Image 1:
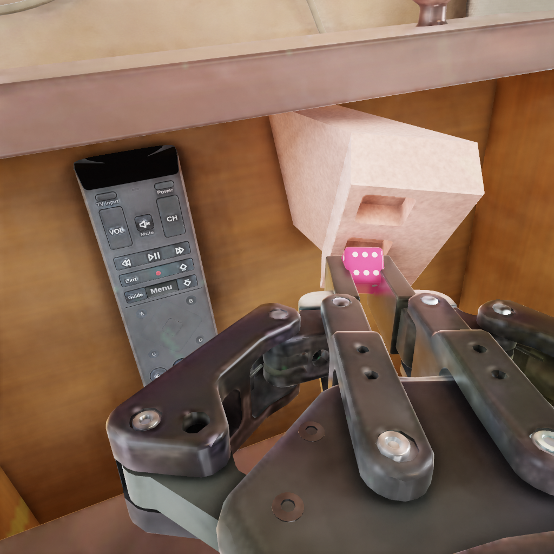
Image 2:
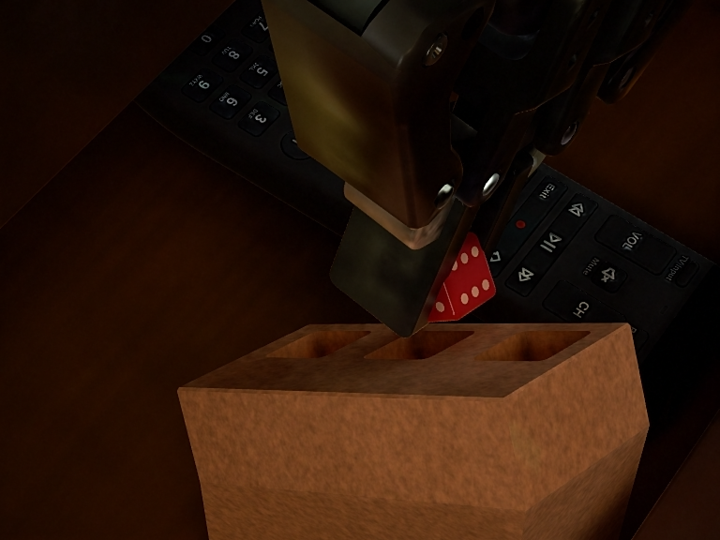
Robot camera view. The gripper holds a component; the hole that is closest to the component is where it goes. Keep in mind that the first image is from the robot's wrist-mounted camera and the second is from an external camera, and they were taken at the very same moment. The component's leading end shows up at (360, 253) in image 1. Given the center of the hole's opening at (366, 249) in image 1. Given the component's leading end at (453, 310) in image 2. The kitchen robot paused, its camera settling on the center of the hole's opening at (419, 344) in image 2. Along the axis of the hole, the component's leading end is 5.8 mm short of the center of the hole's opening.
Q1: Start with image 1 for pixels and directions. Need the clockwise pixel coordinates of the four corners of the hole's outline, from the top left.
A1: (348, 237), (394, 240), (382, 261), (341, 257)
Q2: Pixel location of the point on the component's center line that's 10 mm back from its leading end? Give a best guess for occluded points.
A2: (361, 278)
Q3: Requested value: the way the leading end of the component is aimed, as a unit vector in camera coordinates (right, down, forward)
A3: [0.00, -0.94, 0.35]
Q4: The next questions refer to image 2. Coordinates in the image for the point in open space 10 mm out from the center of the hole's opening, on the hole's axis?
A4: (408, 297)
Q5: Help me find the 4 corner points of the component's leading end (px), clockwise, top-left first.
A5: (406, 326), (448, 299), (501, 294), (459, 322)
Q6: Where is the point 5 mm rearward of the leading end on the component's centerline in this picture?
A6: (445, 287)
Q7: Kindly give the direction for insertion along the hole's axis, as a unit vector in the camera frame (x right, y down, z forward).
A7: [0.22, 0.96, 0.20]
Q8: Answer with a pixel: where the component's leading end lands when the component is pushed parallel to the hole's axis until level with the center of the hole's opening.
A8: (459, 338)
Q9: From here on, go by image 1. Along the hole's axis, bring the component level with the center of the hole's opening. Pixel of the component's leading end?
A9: (360, 240)
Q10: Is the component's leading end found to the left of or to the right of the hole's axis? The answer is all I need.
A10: Left
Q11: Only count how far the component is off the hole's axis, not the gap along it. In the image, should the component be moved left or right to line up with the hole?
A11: Right
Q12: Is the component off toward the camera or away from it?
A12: toward
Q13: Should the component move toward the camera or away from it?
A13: away
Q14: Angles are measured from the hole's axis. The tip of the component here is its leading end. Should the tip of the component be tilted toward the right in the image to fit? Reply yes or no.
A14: yes
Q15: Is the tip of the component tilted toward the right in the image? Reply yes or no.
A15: no
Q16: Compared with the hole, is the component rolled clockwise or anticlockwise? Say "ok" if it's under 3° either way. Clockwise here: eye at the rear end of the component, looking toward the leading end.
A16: ok
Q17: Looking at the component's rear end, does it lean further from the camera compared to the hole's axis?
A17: Yes
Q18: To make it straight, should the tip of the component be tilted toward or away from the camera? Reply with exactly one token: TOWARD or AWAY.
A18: AWAY
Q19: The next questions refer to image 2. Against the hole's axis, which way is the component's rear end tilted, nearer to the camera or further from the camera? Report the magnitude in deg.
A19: Nearer, 1°
